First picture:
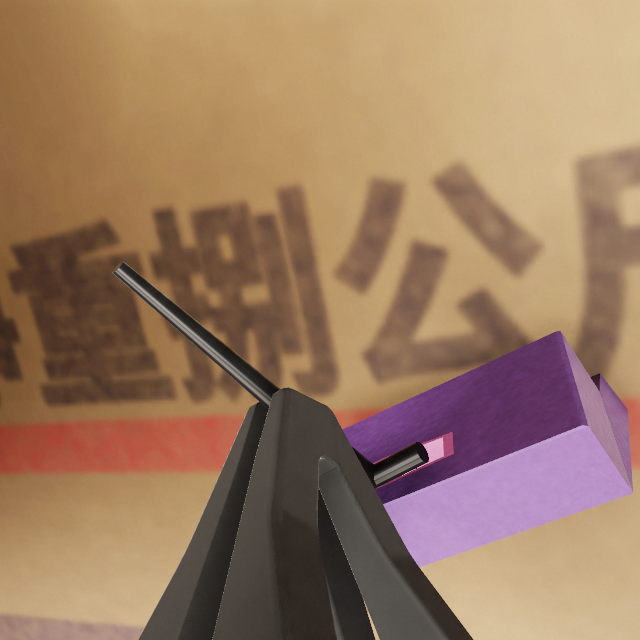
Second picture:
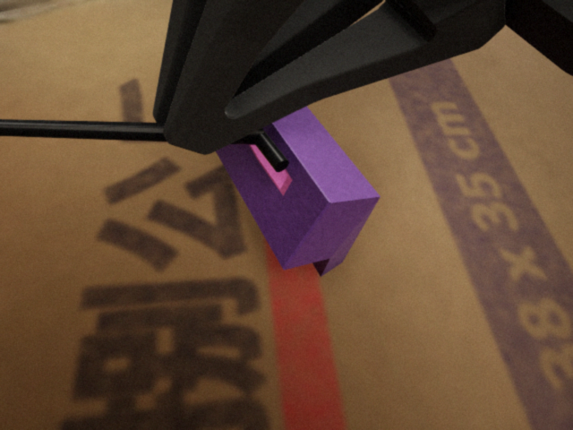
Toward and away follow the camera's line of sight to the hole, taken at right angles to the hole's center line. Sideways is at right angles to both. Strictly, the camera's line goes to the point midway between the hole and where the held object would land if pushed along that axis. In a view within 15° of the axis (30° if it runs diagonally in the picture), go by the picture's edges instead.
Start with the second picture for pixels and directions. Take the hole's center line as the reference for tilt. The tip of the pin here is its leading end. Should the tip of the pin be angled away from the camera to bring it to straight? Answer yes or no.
no
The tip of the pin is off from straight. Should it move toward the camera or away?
toward
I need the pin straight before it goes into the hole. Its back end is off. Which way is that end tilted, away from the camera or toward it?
Toward the camera.
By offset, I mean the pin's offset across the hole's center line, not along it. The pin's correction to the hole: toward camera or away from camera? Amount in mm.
Away from camera, 4.6 mm.
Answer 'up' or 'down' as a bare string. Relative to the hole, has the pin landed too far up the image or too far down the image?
up
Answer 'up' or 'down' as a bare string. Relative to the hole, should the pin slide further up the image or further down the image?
down
